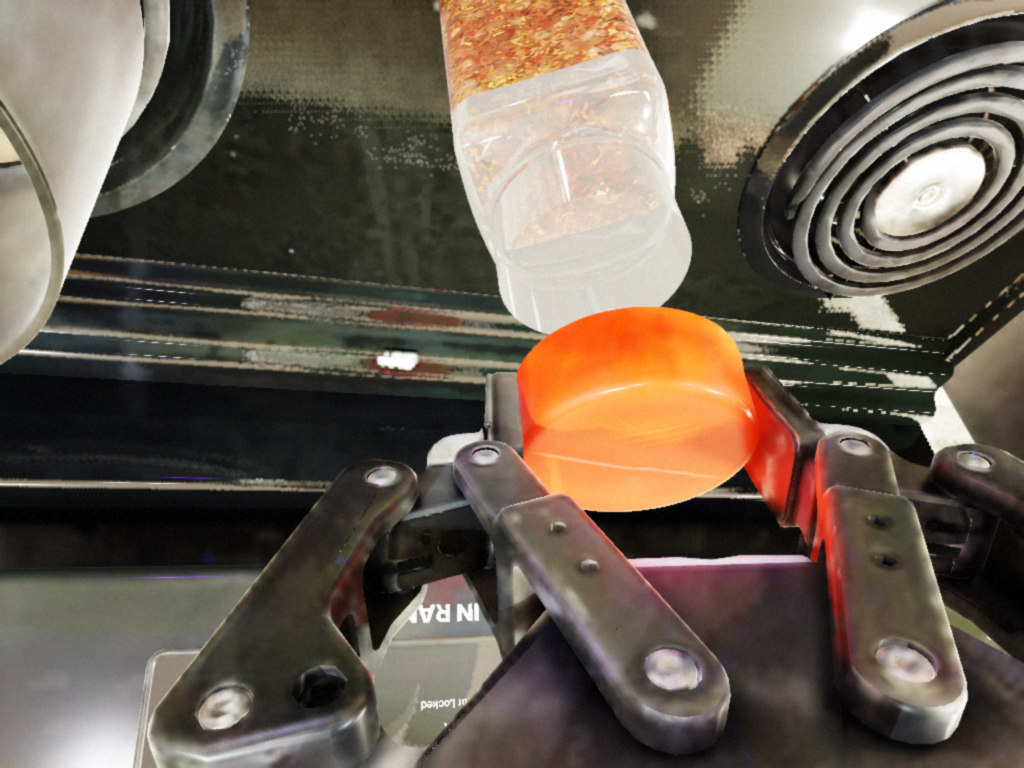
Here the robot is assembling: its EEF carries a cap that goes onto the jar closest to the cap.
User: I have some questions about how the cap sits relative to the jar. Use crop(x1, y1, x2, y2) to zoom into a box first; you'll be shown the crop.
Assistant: crop(430, 130, 810, 510)
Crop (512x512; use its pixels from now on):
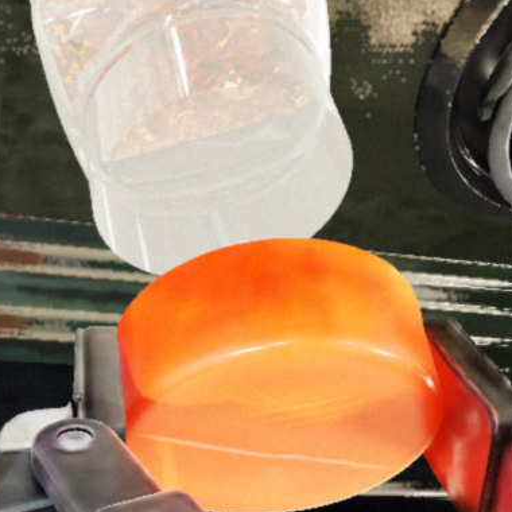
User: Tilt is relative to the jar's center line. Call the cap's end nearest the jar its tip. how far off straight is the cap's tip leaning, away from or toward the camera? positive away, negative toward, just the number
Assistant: +2°
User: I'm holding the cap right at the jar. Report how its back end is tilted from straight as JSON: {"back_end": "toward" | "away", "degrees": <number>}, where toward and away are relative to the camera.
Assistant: {"back_end": "toward", "degrees": 2}
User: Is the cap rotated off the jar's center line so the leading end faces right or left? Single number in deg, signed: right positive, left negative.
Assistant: 4
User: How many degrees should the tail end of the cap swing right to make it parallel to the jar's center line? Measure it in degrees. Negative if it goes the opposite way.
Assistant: 4
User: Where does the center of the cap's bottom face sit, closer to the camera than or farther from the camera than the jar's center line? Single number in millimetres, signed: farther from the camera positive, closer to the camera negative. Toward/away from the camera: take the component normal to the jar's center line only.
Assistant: 12.0
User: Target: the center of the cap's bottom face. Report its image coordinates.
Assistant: (262, 341)
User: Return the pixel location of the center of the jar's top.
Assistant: (222, 193)
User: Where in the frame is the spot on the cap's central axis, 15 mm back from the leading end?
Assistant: (273, 409)
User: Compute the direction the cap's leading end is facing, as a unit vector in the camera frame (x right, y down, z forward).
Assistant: [-0.03, -0.79, 0.61]
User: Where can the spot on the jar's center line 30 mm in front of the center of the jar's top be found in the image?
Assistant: (255, 315)
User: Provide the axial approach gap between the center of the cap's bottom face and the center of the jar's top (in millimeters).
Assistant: 27.3
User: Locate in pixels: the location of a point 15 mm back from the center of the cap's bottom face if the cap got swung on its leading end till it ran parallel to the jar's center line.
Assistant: (280, 409)
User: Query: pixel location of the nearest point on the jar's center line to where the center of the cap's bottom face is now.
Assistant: (251, 303)
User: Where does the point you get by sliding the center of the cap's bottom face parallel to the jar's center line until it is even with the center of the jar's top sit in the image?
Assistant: (233, 233)
